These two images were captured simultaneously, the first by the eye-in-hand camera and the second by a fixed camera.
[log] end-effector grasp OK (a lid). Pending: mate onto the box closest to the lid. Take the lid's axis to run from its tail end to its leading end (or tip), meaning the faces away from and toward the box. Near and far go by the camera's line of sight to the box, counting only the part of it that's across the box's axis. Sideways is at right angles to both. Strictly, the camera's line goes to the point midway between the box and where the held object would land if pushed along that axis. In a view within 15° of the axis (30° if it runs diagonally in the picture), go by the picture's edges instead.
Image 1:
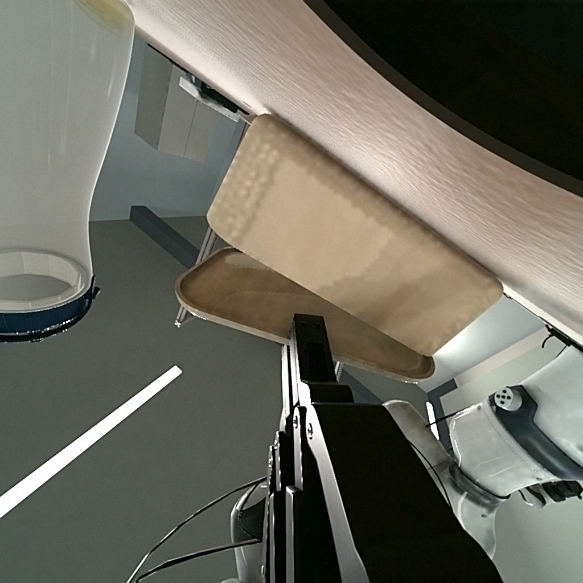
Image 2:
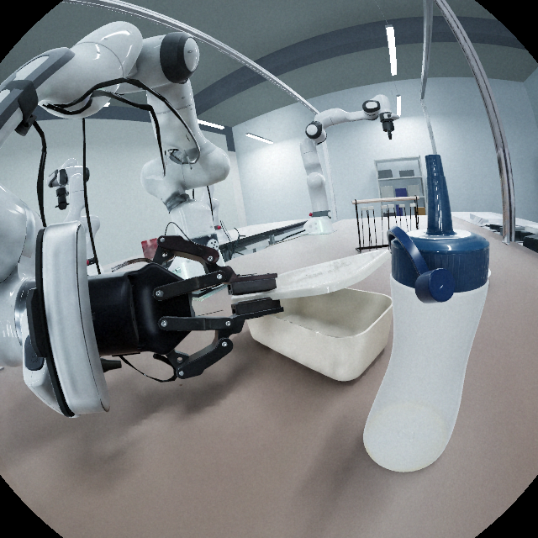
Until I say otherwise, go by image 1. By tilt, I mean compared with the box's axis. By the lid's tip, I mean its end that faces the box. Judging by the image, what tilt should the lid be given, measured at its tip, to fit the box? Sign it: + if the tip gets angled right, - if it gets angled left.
15°
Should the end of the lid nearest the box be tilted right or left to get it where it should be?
right
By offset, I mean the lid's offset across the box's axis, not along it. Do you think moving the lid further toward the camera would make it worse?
Yes
